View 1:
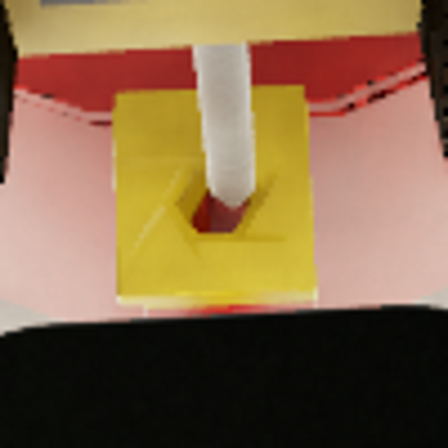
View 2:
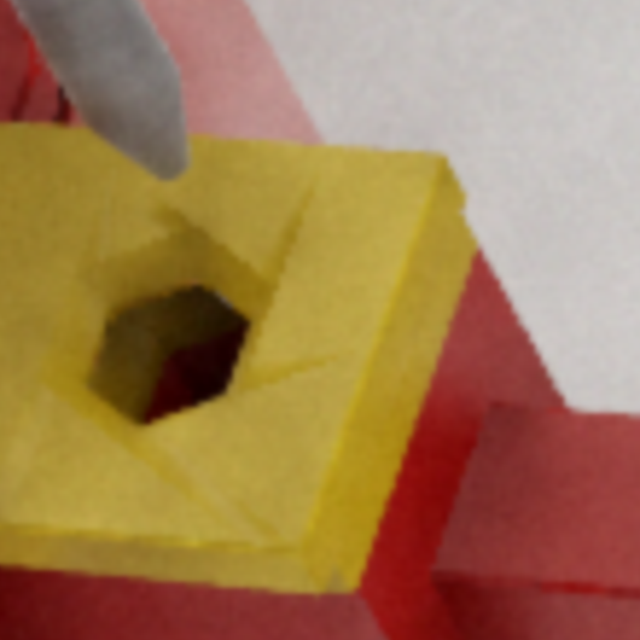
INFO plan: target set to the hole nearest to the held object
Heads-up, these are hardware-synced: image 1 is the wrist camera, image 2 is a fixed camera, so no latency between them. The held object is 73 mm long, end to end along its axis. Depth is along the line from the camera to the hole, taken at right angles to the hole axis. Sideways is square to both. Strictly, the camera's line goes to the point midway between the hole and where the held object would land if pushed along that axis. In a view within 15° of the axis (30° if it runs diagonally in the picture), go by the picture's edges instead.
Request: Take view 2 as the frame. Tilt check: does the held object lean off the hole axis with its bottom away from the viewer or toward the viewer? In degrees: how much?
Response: 0°
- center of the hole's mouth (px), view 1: [213, 198]
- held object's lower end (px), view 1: [233, 200]
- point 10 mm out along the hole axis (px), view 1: [209, 161]
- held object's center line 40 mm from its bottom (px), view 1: [218, 22]
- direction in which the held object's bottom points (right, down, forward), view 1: [0.05, 0.37, 0.93]
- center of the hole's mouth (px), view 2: [156, 333]
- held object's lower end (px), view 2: [173, 167]
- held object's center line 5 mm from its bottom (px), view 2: [128, 91]
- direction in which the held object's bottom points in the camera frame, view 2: [0.40, 0.48, 0.78]
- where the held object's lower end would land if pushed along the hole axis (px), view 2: [247, 296]
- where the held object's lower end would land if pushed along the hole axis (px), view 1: [235, 230]
